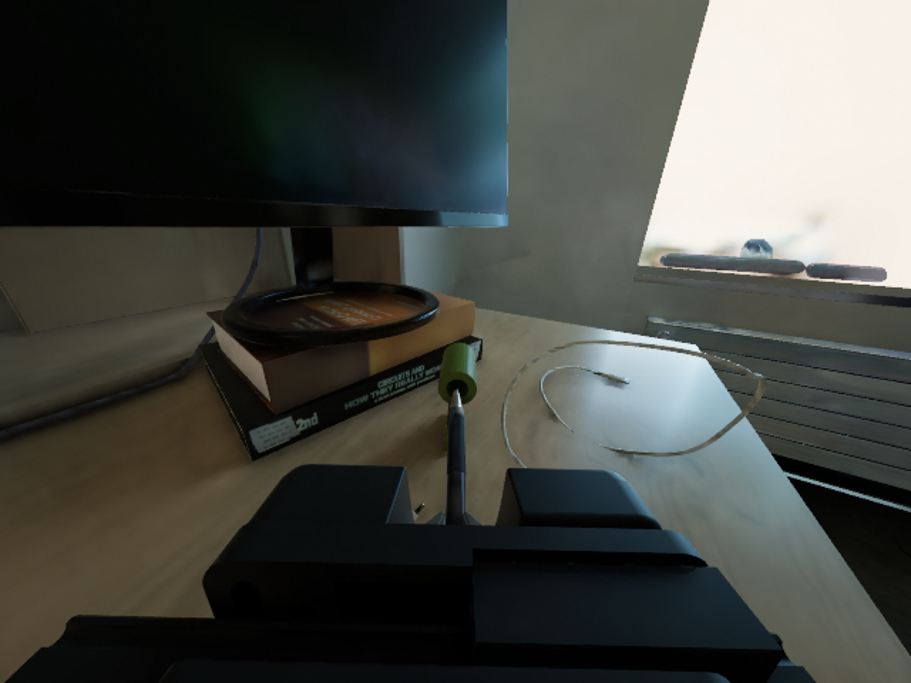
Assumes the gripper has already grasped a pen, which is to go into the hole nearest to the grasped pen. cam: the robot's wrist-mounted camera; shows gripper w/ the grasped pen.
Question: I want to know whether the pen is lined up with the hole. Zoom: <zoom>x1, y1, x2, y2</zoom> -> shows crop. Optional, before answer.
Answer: <zoom>370, 340, 520, 490</zoom>
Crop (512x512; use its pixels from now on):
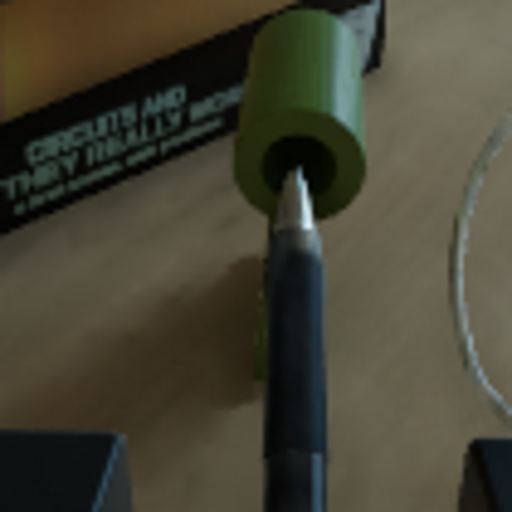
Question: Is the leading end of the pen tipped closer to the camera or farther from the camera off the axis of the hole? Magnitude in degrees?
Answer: closer, 20.2 deg
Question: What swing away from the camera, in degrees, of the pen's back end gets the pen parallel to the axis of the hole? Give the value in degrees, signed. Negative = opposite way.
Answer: -20.2
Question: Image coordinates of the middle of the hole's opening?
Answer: x=298, y=168
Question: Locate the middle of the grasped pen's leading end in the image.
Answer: x=295, y=172
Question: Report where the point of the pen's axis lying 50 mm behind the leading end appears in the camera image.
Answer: x=290, y=414
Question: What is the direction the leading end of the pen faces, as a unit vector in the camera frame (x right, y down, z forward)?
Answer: [0.02, -0.68, 0.73]
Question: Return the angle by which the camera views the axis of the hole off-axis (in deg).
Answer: 32.0 deg
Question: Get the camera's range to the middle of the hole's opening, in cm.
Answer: 20.5 cm
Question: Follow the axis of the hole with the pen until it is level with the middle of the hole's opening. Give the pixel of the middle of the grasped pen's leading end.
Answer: x=295, y=168
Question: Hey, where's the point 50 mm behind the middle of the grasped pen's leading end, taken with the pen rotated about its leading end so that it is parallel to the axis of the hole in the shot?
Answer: x=284, y=345
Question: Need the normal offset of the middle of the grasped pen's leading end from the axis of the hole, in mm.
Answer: 1 mm
